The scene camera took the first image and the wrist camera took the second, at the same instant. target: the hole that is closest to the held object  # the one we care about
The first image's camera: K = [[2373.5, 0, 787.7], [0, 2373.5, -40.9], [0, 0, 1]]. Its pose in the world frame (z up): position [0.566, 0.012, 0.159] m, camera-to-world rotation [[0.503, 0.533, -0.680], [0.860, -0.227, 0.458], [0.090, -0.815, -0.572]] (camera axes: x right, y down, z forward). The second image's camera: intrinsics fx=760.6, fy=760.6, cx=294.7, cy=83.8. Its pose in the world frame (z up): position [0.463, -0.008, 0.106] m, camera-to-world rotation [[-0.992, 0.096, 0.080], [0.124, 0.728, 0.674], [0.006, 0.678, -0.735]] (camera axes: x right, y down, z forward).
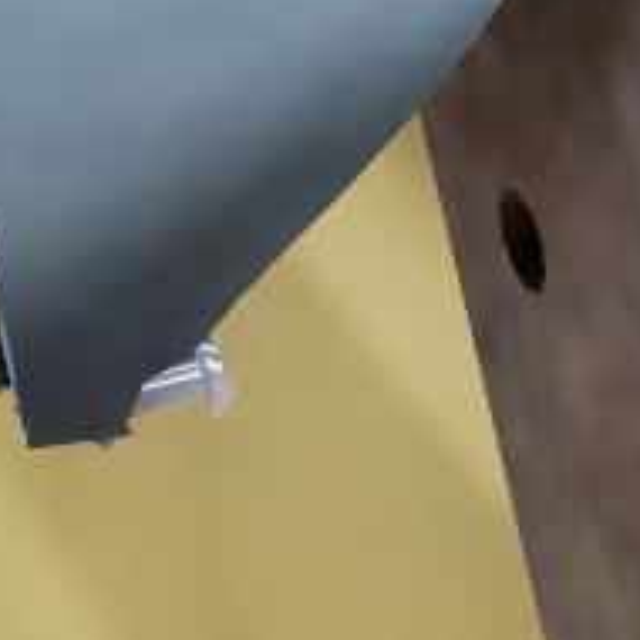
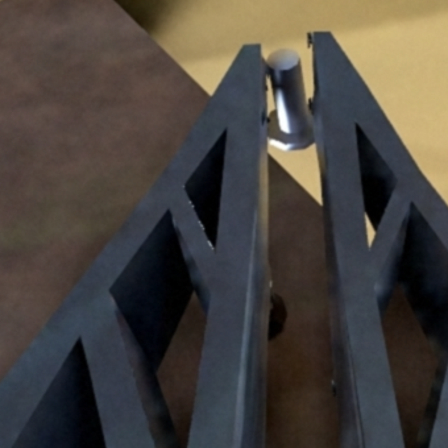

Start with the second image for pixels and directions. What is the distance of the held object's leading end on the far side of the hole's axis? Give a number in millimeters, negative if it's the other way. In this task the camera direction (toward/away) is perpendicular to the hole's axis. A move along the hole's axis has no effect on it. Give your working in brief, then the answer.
The second image: leading end at (296, 135), hole at (255, 315)
The first image: leading end at (228, 363), hole at (521, 240)
Let g be the gap along the axis, d the offset away from the second image's camera, and s the offset to the right in the second image
s ≈ 7.6 mm
In the second image it looks 13.7 mm out along the axis: 0.53 g + 0.85 d - 0.08 s = 13.7
In the first image it looks 18.1 mm out along the axis: 0.94 g + 0.18 d + 0.28 s = 18.1
Solving: g = 15.6 mm, d = 7.1 mm
=> +7.1
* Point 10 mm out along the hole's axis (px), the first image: (356, 291)
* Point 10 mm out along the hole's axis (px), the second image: (237, 256)
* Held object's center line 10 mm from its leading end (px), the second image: (282, 53)
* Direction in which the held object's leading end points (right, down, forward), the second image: [0.11, 0.72, 0.68]
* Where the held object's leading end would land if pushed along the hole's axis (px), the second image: (314, 237)
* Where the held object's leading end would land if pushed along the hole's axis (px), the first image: (476, 285)
